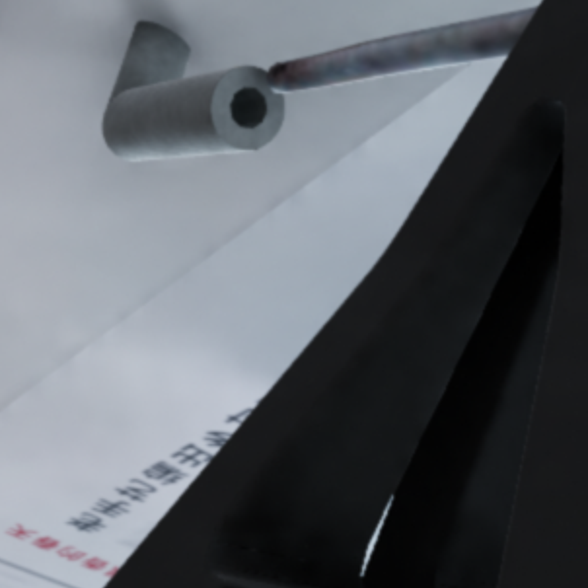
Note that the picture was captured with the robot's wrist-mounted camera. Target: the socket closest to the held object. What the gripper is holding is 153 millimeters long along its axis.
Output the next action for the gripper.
Move the held object 3.7 mm toward the bottom of the picture and 5.1 mm to the near side. Then guide it straight in.

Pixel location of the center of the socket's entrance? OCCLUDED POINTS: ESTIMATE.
(248, 107)

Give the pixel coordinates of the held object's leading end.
(279, 78)

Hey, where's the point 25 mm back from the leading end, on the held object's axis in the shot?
(365, 60)

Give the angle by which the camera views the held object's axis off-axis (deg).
29

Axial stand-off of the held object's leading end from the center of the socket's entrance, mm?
1.6 mm

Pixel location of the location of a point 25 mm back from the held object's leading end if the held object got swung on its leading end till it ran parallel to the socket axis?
(366, 62)

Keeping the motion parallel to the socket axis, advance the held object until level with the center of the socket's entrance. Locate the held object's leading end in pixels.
(274, 79)
